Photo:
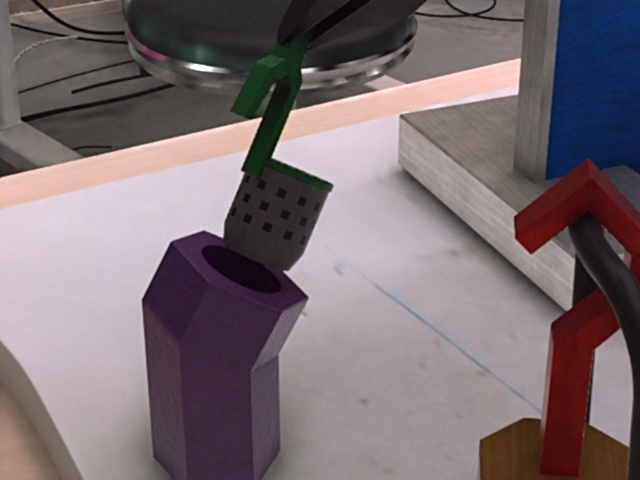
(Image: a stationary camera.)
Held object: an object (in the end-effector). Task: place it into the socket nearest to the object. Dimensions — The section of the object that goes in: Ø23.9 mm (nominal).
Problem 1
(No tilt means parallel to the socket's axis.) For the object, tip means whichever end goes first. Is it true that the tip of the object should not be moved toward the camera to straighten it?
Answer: Yes

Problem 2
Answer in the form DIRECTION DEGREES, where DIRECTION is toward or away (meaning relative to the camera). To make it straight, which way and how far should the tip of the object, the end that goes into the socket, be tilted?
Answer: away 13

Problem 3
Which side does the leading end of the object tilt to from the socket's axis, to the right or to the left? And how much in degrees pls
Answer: Right, 5°

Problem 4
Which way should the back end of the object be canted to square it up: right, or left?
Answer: It should be canted right.
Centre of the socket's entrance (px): (241, 268)
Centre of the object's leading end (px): (255, 257)
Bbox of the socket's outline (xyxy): [201, 245, 281, 293]
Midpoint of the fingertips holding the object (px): (280, 48)
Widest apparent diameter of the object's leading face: 74 px
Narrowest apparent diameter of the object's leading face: 7 px
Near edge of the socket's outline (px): (234, 282)
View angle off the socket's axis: 71°
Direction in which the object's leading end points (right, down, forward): [-0.38, 0.92, 0.06]
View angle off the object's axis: 85°
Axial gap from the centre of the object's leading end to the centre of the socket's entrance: 4.8 mm
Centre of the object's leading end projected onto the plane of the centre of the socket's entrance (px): (248, 272)
